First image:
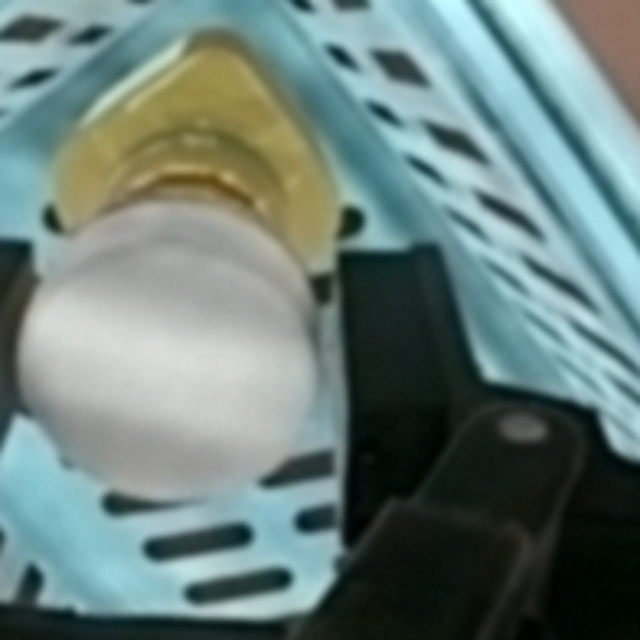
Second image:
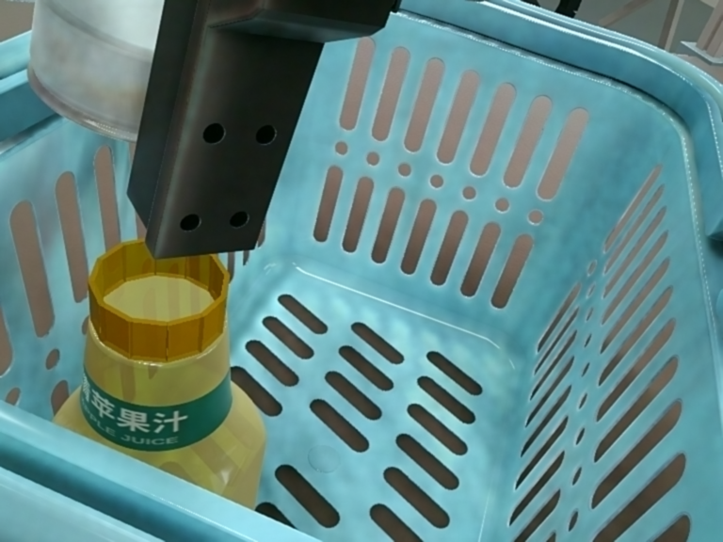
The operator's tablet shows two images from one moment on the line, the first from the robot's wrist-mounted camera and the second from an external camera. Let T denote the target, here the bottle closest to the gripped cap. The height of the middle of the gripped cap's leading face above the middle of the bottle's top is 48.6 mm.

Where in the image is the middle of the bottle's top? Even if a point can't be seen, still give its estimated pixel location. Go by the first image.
(185, 272)
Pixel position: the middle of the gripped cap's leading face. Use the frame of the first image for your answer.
(178, 322)
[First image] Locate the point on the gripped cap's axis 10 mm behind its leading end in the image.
(171, 356)
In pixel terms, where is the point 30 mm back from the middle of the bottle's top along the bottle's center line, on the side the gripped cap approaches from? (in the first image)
(178, 321)
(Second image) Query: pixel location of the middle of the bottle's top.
(161, 277)
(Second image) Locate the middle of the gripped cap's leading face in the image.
(137, 94)
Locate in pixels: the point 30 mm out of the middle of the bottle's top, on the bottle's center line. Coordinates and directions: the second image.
(164, 173)
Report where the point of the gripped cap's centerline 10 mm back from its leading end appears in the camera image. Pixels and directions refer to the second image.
(146, 46)
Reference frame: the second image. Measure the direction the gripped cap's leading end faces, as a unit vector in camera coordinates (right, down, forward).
[-0.36, 0.75, 0.55]
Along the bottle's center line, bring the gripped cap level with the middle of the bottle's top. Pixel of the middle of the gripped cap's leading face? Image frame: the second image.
(137, 281)
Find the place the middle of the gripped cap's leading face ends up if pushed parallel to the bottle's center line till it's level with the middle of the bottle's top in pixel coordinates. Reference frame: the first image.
(190, 242)
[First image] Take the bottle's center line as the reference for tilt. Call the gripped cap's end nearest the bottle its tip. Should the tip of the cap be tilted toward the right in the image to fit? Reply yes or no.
no
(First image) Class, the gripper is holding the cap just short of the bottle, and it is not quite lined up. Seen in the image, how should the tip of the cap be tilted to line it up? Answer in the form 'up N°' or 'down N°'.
down 9.0°
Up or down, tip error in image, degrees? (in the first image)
Up 9.0°
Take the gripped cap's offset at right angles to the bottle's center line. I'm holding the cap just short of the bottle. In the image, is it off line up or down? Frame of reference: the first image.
up
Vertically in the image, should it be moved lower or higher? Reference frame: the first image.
Lower
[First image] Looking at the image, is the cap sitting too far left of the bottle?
No
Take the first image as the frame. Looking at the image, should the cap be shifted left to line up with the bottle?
Yes
